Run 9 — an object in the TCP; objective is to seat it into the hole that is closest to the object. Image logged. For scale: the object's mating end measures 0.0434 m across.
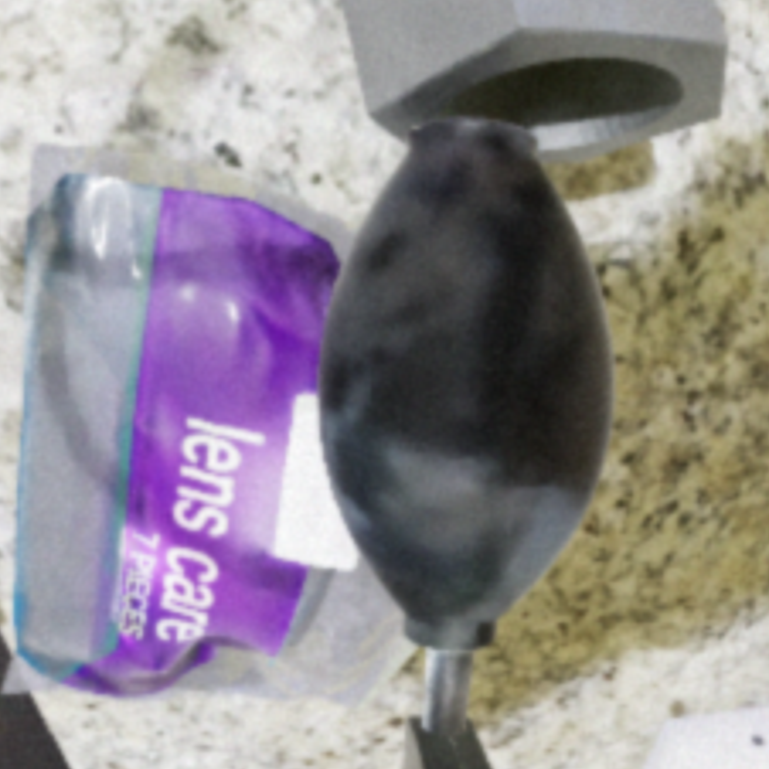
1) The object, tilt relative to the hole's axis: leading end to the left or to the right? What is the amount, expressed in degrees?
12 degrees right
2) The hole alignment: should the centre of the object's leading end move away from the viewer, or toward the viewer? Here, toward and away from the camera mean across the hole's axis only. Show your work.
Leading end at [471, 136], hole at [560, 110]
Gap along the axis ≈ 5.1 mm
Pushed straight in, it lands at [465, 111]
Its miss has a component of 14.0 px toward the viewer
Scale that way ≈ 1.89 px/mm
Offset = 14.0 / 1.89 = 7.4 mm
Answer: away
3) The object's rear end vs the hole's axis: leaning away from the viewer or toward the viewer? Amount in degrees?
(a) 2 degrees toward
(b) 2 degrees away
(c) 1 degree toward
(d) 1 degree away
b
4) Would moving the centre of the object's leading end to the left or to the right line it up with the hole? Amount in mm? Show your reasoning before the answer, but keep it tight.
Leading end at [471, 136], hole at [560, 110]
Gap along the axis ≈ 5.1 mm
Pushed straight in, it lands at [465, 111]
Its miss has a component of 92.7 px to the left
Scale that way ≈ 5.34 px/mm
Offset = 92.7 / 5.34 = 17.4 mm
Answer: 17.4 mm right
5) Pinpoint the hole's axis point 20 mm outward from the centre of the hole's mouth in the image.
[583, 205]
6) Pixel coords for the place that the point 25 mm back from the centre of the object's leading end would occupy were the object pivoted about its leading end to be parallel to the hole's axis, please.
[498, 262]
